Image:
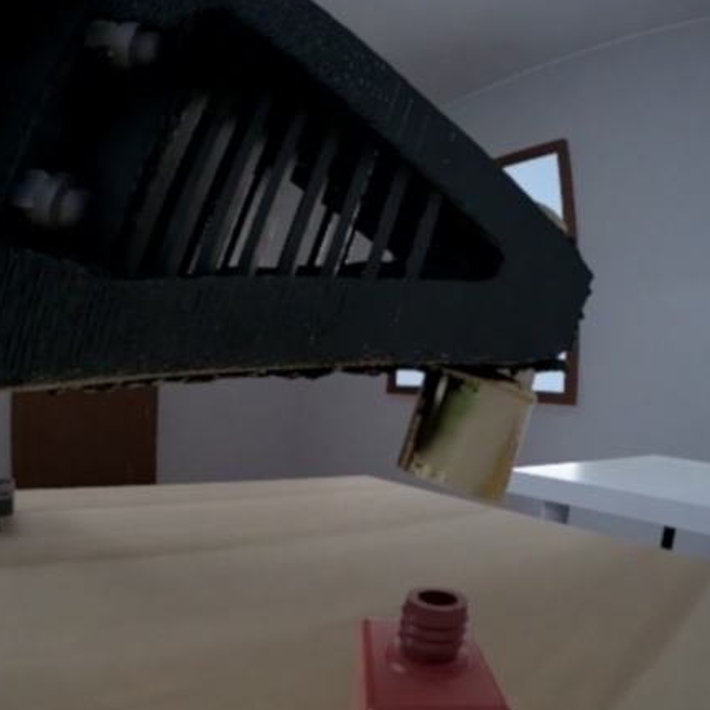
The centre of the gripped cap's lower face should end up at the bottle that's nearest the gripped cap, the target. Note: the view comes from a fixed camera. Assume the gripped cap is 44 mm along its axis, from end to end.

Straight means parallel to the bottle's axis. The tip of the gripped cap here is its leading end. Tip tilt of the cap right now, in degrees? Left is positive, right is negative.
+13.1°
